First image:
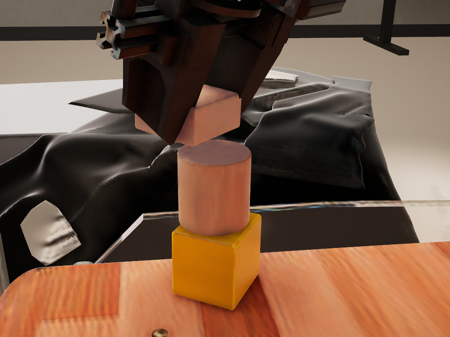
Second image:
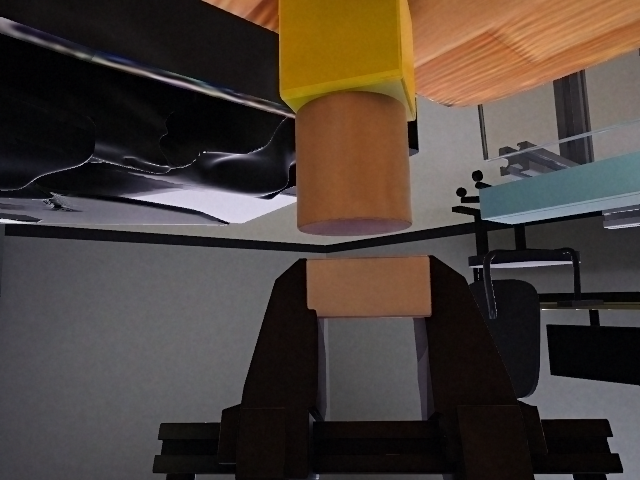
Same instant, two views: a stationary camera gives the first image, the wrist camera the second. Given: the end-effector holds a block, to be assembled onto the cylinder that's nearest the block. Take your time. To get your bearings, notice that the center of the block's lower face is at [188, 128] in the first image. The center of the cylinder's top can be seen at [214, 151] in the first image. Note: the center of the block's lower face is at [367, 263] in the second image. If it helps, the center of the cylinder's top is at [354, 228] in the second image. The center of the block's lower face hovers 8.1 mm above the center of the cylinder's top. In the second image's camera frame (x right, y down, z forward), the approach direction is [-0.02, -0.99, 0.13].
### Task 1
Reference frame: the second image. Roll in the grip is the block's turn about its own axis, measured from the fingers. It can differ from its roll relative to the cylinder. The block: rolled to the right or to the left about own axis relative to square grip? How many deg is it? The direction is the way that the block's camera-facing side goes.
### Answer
2° left

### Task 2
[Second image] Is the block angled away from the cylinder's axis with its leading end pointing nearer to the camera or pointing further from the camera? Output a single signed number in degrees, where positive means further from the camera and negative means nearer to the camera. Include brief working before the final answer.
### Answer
If it were straight, the block would be seen about 86° from end-on
It's seen about 83° from end-on
Its tail end leans 86 - 83 = 3° nearer to the camera, so its leading end points further from the camera
Answer: +3

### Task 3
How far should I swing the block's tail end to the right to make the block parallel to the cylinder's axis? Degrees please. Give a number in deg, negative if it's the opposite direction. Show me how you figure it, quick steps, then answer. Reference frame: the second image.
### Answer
Leading end at [367, 263]
10 mm back along its center line: [368, 300]
If it were straight, that would be at [368, 300]
The difference has a component of 0.2 px to the left
At about 3.7 px/mm, that's 0.2 / 3.7 = 0.1 mm
Its tail end leans asin(0.1 / 10) = 1° that way, so its leading end points to the right
Answer: +1

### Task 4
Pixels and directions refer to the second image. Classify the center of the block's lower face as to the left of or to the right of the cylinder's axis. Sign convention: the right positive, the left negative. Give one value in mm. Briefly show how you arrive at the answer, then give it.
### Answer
Leading end at [367, 263], cylinder at [354, 228]
Gap along the axis ≈ 8.1 mm
Pushed straight on, it lands at [365, 234]
Its miss has a component of 11.3 px to the right
Scale that way ≈ 3.78 px/mm
Offset = 11.3 / 3.78 = 3.0 mm
Answer: +3.0

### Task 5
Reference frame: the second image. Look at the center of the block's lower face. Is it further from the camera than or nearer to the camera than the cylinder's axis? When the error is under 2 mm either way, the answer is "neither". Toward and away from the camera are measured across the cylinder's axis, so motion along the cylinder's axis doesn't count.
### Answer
further

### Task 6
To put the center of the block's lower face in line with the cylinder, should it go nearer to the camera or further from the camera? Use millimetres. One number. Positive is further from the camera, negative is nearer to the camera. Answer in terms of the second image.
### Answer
-10.8
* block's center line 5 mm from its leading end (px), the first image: [188, 116]
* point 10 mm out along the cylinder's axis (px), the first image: [214, 127]
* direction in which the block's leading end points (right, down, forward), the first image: [-0.05, 0.91, 0.40]
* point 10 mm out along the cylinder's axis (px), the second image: [355, 268]
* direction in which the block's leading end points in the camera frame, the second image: [-0.01, -0.99, 0.17]
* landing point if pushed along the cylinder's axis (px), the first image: [188, 147]
